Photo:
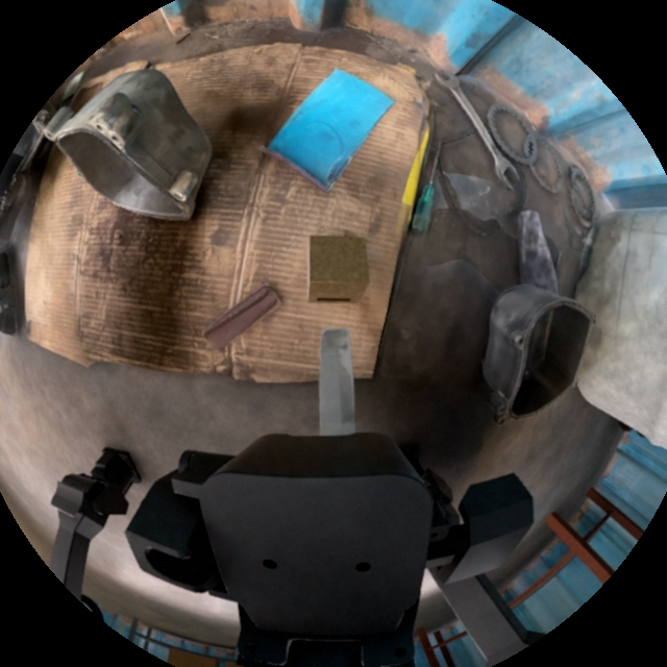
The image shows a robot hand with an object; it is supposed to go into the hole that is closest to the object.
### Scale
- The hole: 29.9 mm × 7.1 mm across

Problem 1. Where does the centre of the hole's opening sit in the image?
(334, 299)
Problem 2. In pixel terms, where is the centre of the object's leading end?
(335, 328)
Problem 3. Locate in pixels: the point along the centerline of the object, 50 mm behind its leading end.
(337, 391)
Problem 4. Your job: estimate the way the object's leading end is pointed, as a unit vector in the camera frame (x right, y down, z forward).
[-0.02, -0.94, 0.33]
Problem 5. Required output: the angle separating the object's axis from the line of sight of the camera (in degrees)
69 degrees
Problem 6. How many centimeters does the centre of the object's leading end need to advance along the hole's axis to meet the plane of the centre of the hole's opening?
2.78 cm
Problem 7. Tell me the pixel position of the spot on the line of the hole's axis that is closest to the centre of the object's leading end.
(335, 331)
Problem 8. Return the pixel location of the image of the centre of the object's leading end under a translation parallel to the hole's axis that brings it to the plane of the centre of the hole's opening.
(334, 295)
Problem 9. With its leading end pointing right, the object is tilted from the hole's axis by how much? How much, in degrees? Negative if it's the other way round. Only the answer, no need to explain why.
0
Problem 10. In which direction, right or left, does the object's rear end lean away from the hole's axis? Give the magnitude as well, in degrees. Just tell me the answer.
0 degrees
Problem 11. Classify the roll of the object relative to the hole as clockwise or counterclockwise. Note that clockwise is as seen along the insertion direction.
Counterclockwise
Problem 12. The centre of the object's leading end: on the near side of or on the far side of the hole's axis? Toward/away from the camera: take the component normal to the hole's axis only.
Near side
